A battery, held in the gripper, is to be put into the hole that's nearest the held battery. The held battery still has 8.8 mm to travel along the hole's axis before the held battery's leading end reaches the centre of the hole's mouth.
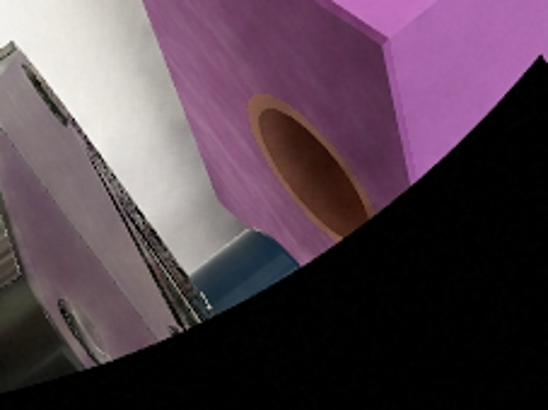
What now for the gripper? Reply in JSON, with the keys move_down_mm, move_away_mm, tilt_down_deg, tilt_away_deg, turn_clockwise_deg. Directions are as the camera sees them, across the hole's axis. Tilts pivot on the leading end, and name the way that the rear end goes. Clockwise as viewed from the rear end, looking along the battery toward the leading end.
{"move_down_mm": -6.9, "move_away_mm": -1.2, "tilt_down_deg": 1, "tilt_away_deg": 0, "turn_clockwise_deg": 0}

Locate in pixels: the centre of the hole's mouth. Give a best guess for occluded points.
(313, 177)

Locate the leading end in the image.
(290, 275)

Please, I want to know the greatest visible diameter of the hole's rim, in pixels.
167 px

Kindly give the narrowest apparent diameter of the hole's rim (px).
53 px

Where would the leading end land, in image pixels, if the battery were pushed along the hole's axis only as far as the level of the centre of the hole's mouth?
(349, 227)
